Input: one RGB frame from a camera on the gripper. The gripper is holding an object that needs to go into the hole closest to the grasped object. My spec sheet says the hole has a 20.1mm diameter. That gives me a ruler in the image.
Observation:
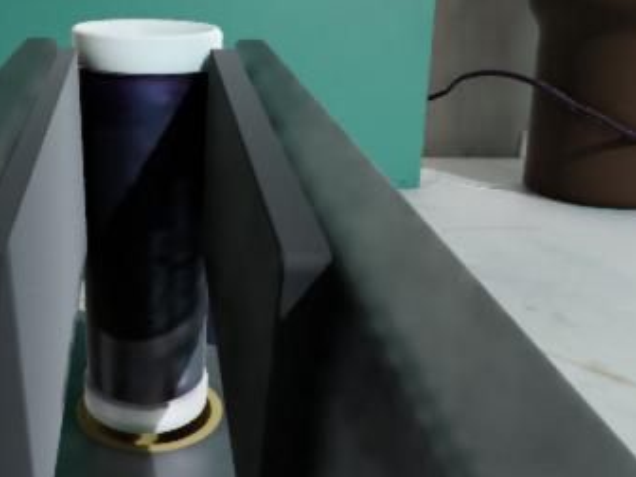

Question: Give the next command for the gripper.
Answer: Tilt the object's tail end 4° farther from the camera, pivoting on its leading end. Move the object 0.5 mm right. Then guide it straight in.
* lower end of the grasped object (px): (145, 396)
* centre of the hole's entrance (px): (149, 406)
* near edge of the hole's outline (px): (149, 444)
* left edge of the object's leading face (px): (85, 397)
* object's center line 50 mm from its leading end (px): (147, 83)
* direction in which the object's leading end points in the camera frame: [-0.02, 0.92, 0.39]
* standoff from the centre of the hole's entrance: 2.0 mm
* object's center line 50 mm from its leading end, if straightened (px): (146, 79)
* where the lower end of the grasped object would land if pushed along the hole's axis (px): (145, 407)
